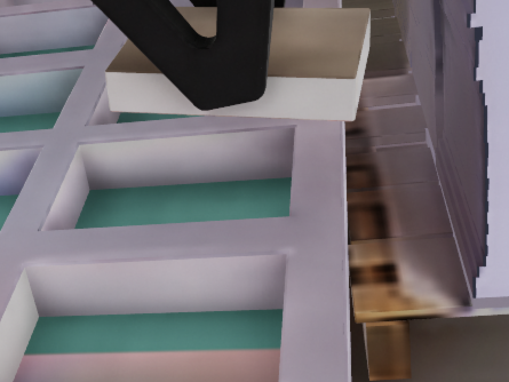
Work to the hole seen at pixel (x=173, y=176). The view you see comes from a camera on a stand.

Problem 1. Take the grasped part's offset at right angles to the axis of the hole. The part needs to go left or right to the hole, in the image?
Left

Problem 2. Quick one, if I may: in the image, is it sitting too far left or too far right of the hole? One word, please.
right

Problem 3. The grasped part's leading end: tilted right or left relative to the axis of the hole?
left

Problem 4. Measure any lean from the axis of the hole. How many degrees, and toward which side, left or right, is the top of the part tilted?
4 degrees, right

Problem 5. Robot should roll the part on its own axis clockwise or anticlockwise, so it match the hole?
anticlockwise

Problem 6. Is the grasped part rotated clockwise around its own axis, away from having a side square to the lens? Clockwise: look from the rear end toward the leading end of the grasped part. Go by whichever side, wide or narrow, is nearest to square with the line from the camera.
yes

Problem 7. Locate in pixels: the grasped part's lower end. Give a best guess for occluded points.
(244, 79)

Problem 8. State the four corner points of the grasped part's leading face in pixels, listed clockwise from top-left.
(154, 44), (369, 48), (354, 122), (109, 112)

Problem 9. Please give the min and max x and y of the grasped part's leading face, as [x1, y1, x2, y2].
[109, 44, 369, 122]

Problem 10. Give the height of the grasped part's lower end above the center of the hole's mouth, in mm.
21 mm

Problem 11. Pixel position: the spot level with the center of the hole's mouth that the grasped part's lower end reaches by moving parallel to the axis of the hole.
(254, 160)
